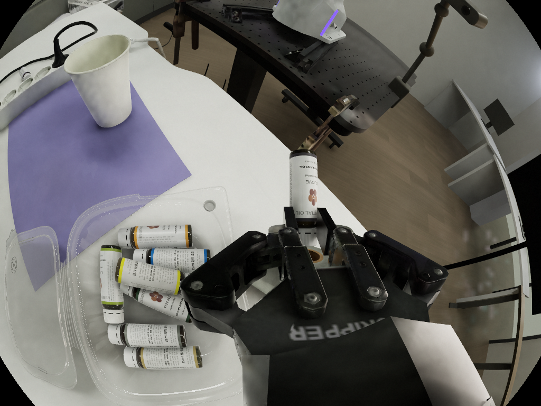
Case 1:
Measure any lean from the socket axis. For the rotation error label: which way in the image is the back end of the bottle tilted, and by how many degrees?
Left, 8°

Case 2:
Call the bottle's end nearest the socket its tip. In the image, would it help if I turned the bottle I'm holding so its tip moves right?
No

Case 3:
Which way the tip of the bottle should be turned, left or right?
It should be turned to the left.

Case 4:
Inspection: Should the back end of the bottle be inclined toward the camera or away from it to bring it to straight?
The back end should be inclined 18° toward the camera.

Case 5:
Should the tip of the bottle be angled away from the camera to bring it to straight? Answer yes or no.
yes

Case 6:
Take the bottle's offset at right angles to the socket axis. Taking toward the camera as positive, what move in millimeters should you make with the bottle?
-5 mm

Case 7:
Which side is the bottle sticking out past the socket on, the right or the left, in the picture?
left

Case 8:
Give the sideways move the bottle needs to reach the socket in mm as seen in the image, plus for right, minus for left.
+3 mm

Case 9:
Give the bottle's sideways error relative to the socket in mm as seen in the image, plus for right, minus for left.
-3 mm
